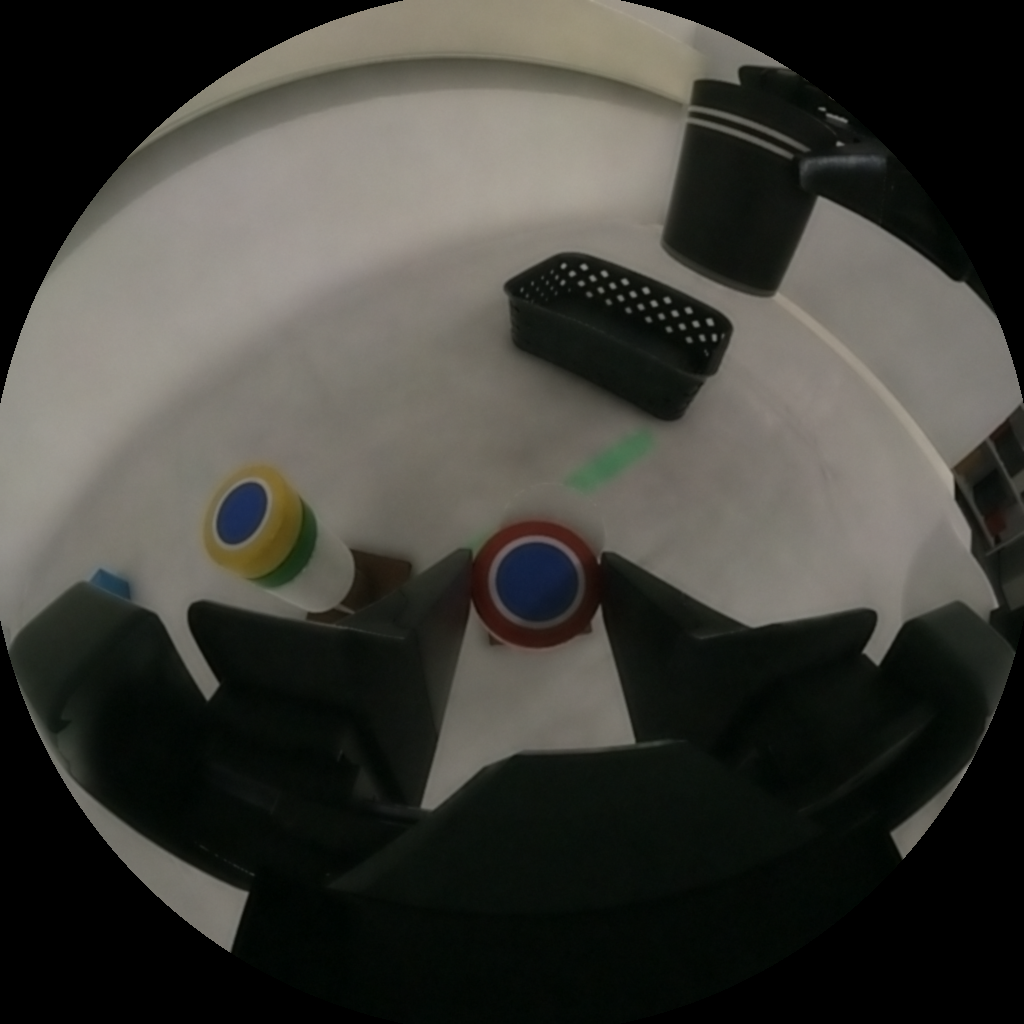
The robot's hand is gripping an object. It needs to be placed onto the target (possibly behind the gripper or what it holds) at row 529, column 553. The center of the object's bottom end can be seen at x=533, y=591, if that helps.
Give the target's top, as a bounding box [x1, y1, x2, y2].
[498, 481, 607, 582]
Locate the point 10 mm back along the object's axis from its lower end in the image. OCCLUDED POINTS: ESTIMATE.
x=536, y=583
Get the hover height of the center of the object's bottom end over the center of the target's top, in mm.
1.6 mm
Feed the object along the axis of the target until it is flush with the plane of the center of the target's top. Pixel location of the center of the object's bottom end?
x=533, y=592
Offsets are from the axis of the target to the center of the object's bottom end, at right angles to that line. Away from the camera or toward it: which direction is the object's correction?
Away from the camera.
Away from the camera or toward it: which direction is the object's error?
Toward the camera.
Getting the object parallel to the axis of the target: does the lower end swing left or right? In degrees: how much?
0°
